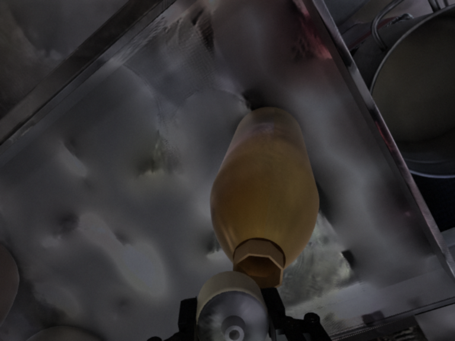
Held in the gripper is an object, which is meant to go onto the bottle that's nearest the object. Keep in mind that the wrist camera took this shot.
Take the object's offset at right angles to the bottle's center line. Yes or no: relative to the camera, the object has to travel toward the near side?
Yes

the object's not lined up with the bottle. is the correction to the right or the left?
to the right

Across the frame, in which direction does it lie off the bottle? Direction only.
left

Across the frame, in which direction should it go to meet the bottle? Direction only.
right

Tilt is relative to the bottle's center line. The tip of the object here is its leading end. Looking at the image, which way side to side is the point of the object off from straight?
Left

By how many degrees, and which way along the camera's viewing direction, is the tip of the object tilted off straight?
22° away from the camera
